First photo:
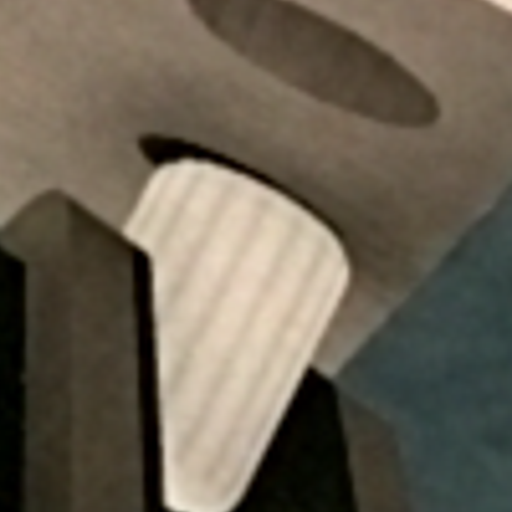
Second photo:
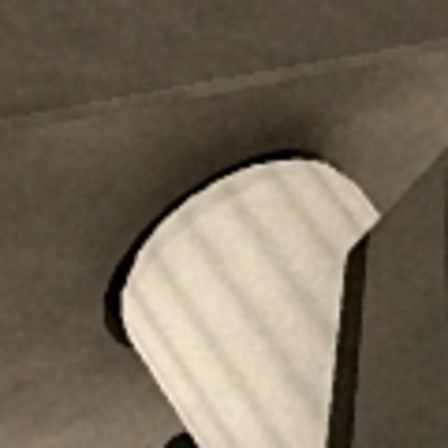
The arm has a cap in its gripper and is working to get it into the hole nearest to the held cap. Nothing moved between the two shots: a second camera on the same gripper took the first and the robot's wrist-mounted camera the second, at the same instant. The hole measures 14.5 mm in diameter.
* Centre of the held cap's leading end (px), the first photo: (259, 209)
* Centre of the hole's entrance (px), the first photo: (239, 193)
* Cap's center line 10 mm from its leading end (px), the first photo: (187, 348)
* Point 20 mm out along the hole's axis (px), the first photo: (96, 481)
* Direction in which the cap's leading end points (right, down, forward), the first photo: [0.49, -0.78, 0.39]
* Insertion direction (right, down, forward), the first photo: [0.47, -0.81, 0.36]
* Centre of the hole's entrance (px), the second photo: (225, 253)
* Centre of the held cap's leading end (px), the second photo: (229, 241)
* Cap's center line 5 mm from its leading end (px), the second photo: (278, 313)
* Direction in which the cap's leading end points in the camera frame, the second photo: [-0.52, -0.71, 0.47]
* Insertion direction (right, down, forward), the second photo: [-0.56, -0.69, 0.46]
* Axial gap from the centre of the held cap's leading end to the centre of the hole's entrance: 0.000 m
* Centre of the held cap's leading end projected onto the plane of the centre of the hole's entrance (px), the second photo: (224, 235)
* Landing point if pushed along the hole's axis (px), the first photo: (262, 203)

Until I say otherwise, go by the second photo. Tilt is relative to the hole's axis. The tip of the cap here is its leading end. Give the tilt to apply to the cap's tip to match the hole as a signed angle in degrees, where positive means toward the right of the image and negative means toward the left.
-2.2°

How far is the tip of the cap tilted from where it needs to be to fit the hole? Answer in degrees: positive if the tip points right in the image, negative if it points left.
+2.2°

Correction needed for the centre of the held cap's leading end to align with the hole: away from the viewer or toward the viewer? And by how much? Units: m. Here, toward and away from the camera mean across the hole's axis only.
Away, 0.002 m

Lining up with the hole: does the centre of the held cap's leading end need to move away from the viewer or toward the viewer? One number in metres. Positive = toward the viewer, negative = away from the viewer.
-0.002

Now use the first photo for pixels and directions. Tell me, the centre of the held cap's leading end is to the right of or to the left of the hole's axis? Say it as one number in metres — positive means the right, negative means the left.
0.002

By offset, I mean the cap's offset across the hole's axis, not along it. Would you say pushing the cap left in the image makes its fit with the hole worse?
No
